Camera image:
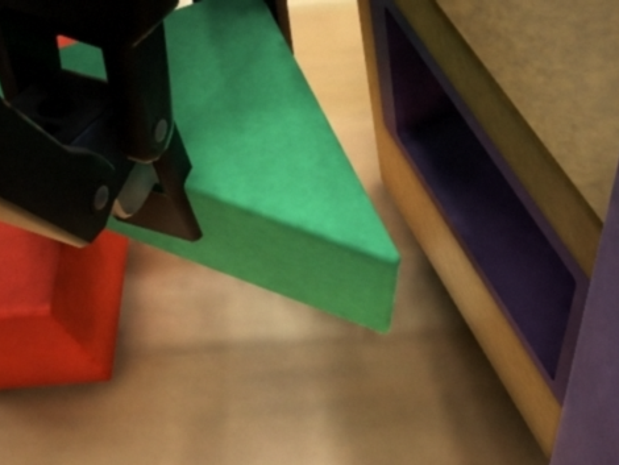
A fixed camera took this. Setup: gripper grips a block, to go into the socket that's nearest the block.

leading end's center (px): (326, 160)
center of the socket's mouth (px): (468, 192)
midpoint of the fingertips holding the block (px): (210, 139)
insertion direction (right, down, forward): [0.91, -0.40, 0.12]
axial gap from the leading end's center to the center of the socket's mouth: 22.2 mm
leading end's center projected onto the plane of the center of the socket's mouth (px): (415, 123)
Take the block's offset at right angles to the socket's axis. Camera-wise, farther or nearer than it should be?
Farther
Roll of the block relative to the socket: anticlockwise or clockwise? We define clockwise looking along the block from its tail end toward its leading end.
clockwise
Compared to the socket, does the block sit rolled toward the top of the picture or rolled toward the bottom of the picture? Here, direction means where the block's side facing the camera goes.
down
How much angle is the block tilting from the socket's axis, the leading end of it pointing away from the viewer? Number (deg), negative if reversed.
3
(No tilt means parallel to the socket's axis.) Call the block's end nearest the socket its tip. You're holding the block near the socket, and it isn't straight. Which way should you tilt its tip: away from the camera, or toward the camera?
toward
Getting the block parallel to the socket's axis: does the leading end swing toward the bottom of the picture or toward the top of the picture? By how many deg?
1° up
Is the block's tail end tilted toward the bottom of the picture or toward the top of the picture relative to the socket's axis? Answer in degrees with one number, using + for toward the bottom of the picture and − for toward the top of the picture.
-1
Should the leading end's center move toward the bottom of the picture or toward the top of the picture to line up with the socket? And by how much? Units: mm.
17.9 mm down
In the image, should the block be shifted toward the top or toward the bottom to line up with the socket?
Toward the bottom
